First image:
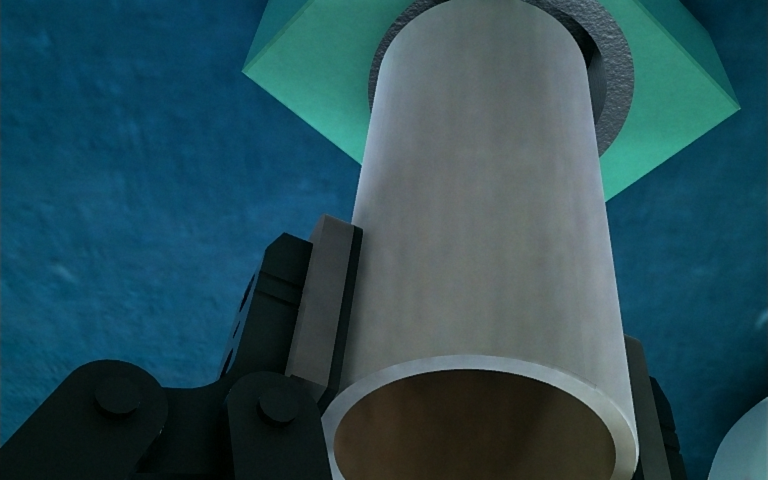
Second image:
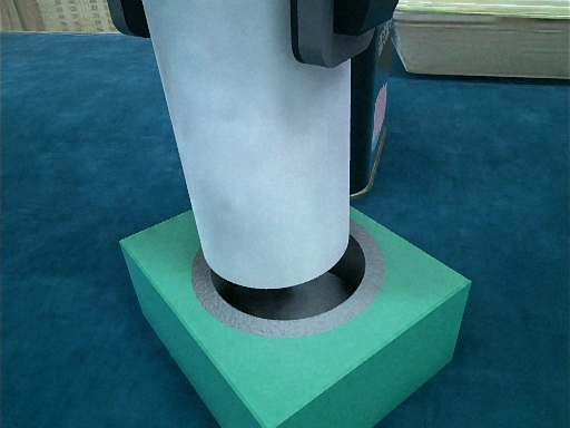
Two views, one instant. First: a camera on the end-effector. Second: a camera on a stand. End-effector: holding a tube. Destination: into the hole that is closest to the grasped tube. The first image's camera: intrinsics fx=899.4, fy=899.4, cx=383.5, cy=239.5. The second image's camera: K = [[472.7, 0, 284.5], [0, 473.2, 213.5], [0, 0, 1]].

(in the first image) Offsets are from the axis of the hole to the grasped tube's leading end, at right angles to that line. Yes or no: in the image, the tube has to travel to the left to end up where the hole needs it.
No
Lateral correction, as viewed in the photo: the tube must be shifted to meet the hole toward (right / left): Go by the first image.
Right
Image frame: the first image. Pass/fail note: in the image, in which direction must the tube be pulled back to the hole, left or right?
Right
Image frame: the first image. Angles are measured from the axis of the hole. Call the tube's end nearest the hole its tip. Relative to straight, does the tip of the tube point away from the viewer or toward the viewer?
toward
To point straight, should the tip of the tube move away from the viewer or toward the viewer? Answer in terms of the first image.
away
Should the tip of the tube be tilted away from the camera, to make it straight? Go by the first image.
Yes
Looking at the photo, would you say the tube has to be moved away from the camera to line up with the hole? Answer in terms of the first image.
Yes
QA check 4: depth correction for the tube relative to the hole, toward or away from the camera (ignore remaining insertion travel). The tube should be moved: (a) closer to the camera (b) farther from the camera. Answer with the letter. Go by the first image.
b
